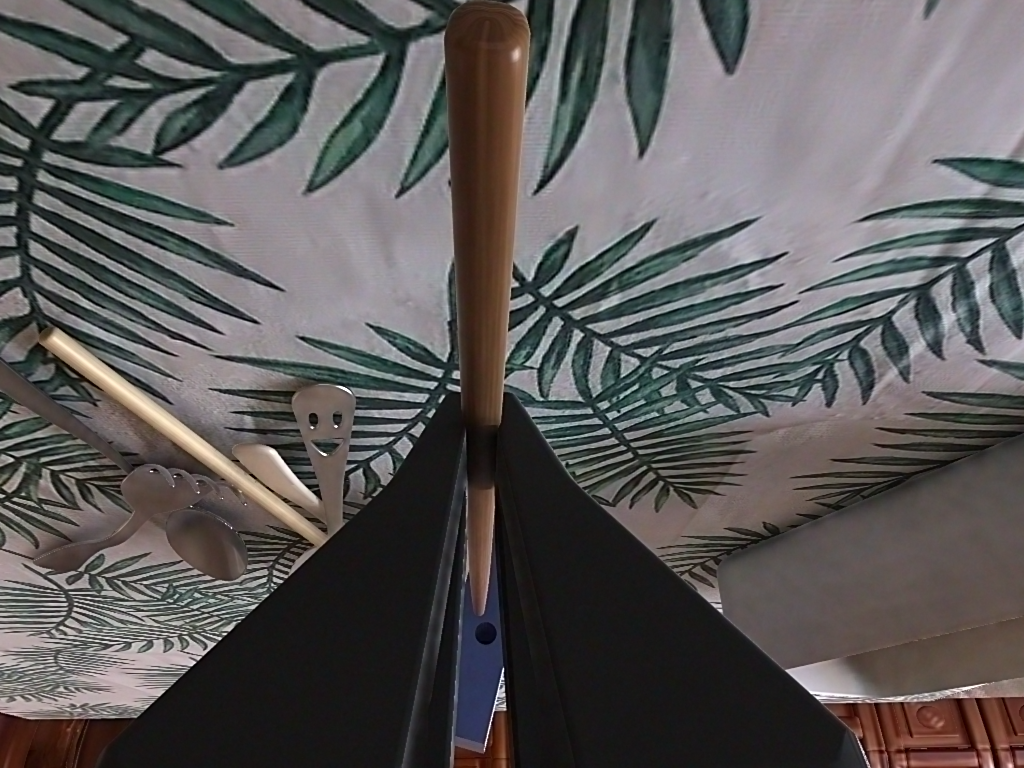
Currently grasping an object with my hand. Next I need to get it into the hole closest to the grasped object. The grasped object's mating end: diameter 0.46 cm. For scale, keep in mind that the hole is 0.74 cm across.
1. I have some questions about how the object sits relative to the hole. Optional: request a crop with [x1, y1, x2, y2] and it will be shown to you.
[420, 560, 530, 670]
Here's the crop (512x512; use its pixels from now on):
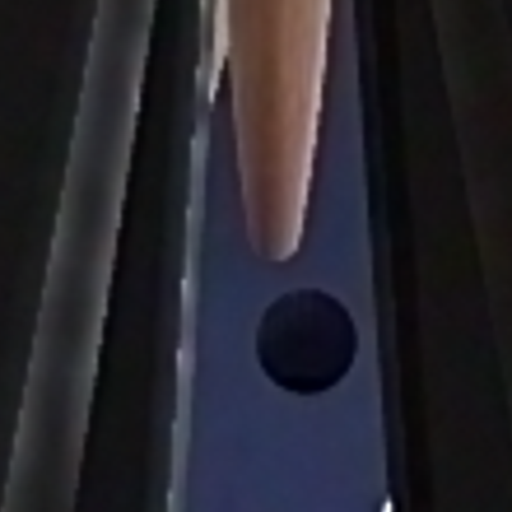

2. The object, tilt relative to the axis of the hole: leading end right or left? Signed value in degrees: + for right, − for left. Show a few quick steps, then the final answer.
Leading end at [274, 237]
50 mm back along its center line: [276, 92]
If it were straight, that would be at [281, 23]
The difference has a component of 3.7 px left
At about 16.87 px/mm, that's 3.7 / 16.87 = 0.2 mm
Its tail end leans asin(0.2 / 50) = 0° that way
Final answer: 0

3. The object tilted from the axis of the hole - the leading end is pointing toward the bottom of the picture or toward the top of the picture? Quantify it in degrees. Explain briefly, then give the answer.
Leading end at [274, 237]
50 mm back along its center line: [276, 92]
If it were straight, that would be at [281, 23]
The difference has a component of 67.7 px toward the bottom of the picture
At about 16.69 px/mm, that's 67.7 / 16.69 = 4.1 mm
Its tail end leans asin(4.1 / 50) = 5° that way, so its leading end points toward the top of the picture
Final answer: Up, 5°

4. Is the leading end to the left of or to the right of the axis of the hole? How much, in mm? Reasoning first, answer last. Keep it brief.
Leading end at [274, 237], hole at [306, 341]
Gap along the axis ≈ 4.9 mm
Pushed straight in, it lands at [273, 254]
Its miss has a component of 34.3 px left
Scale that way ≈ 13.67 px/mm
Offset = 34.3 / 13.67 = 2.5 mm
Final answer: Left, 2.5 mm

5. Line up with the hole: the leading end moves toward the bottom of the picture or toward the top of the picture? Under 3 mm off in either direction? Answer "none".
Down

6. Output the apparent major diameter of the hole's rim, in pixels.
106 px

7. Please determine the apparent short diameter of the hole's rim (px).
102 px

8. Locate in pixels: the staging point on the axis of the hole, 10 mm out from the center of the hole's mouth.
[308, 308]

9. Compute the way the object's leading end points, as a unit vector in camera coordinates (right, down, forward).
[-0.04, 0.46, 0.89]

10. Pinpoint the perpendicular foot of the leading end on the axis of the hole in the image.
[307, 325]

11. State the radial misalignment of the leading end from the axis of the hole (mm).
6.6 mm
